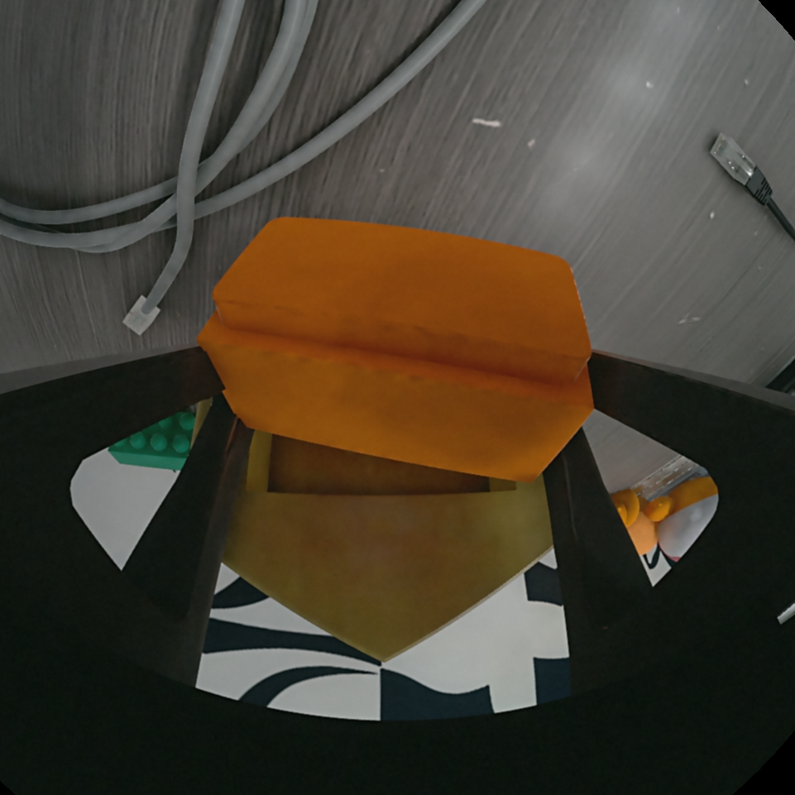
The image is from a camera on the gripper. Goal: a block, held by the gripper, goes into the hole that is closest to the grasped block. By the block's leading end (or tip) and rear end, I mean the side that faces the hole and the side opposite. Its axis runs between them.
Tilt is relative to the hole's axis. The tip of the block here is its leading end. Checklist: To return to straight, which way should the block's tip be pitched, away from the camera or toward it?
The tip should be pitched 10° away from the camera.
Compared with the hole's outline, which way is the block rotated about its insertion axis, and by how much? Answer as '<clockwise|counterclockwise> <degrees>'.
clockwise 13
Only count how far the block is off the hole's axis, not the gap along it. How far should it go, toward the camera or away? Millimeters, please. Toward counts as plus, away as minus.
+4 mm
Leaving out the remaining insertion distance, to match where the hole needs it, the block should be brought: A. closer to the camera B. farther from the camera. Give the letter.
A
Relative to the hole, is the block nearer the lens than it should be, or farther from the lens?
Farther
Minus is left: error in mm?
2 mm
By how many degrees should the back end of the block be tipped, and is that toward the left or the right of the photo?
3°, toward the right.
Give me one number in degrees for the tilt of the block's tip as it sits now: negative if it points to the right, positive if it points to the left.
-3°
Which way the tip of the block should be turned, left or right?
It should be turned to the left.
